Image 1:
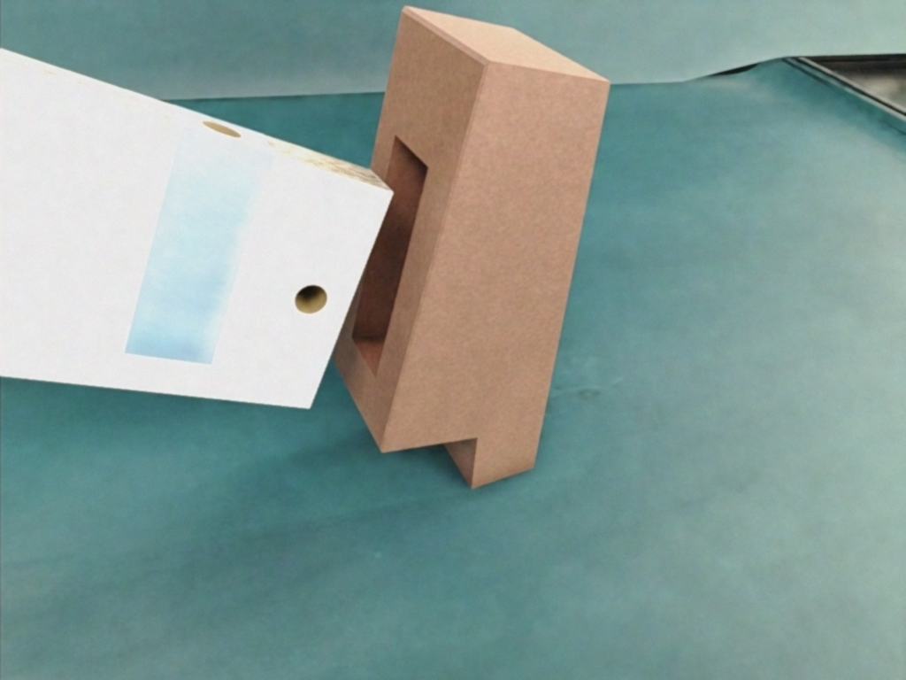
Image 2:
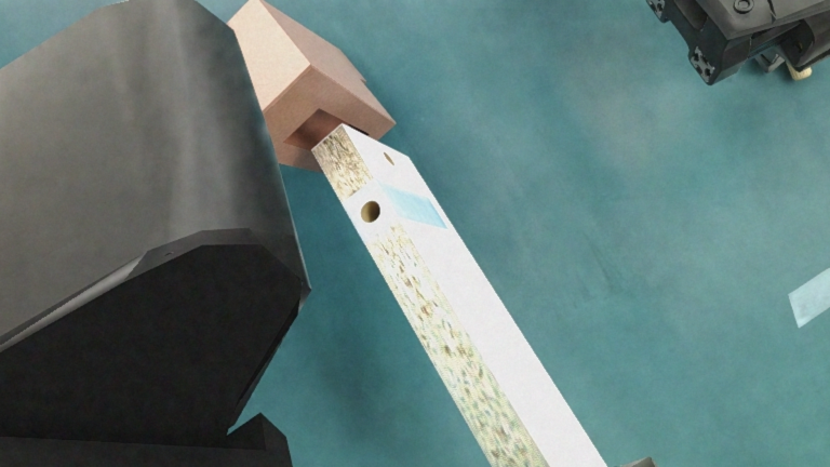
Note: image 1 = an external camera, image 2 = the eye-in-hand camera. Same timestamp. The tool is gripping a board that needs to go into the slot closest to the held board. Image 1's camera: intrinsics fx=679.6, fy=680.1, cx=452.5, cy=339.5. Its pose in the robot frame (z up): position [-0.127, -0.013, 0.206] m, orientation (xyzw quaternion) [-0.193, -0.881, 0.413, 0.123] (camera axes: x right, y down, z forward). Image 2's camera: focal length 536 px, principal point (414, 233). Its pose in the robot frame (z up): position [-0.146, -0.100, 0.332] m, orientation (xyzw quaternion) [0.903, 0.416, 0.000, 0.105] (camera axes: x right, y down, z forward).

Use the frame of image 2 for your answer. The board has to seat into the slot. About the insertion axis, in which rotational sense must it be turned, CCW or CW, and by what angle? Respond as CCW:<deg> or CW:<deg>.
CW:6
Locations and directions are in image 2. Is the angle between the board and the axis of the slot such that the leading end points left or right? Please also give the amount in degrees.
Right, 7 degrees
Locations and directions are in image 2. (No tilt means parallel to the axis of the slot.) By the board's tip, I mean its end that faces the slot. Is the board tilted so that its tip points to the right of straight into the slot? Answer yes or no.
yes
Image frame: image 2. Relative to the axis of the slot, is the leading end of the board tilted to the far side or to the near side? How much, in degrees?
Far side, 11 degrees
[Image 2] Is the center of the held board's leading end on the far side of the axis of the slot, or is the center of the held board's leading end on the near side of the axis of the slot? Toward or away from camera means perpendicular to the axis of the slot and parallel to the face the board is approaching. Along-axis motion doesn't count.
Far side
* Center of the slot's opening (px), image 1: (384, 263)
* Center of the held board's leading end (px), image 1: (339, 291)
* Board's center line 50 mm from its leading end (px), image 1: (95, 240)
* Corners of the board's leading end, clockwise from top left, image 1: (370, 169), (394, 192), (310, 408), (294, 373)
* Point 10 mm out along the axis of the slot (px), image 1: (345, 263)
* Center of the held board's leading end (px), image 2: (364, 153)
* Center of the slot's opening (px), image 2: (331, 137)
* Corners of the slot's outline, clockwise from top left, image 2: (282, 142), (318, 107), (369, 134), (340, 160)
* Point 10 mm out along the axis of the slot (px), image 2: (346, 156)
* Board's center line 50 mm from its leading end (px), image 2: (426, 255)
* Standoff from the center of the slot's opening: 12.8 mm
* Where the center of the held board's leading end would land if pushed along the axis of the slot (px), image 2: (345, 129)
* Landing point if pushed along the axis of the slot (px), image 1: (390, 290)
